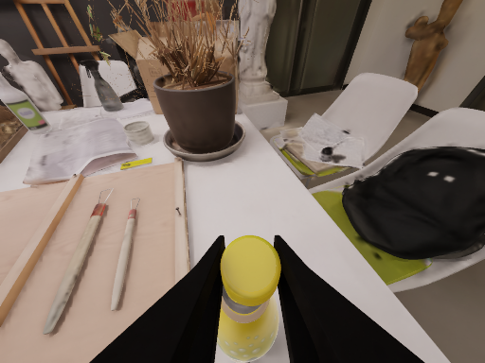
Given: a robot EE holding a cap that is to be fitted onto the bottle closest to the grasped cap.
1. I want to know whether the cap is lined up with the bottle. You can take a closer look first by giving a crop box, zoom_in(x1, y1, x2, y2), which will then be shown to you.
zoom_in(190, 233, 320, 363)
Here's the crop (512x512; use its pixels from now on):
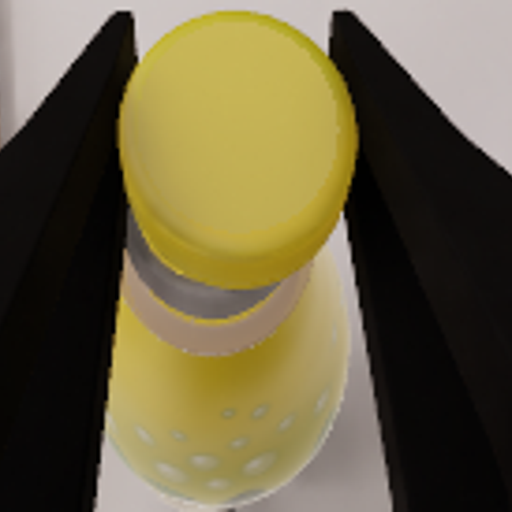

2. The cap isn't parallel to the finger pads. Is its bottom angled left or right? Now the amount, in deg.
0 deg

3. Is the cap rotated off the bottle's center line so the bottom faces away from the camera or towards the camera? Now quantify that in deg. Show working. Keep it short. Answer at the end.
If it were straight, the cap would be seen about 19° from end-on
It's seen about 15° from end-on
Its upper end leans 19 - 15 = 4° towards the camera, so its bottom points away from the camera
So: 4 deg away

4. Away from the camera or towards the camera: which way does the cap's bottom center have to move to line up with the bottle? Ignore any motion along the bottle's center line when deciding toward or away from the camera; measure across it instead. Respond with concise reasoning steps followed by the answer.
Bottom at (235, 158), bottle at (211, 191)
Gap along the axis ≈ 3.2 mm
Pushed straight on, it lands at (235, 165)
Its miss has a component of 26.2 px away from the camera
Scale that way ≈ 7.53 px/mm
Offset = 26.2 / 7.53 = 3.5 mm
So: Towards

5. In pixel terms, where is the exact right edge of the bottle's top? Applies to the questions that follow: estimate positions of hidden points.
(302, 194)

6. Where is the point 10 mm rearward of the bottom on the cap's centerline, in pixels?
(236, 136)

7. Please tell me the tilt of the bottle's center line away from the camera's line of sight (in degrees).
17

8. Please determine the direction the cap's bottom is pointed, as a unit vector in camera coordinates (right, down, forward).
[0.02, 0.67, 0.74]

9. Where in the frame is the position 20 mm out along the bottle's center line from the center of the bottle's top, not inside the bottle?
(210, 137)

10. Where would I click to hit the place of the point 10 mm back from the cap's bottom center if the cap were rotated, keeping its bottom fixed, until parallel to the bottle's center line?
(236, 130)
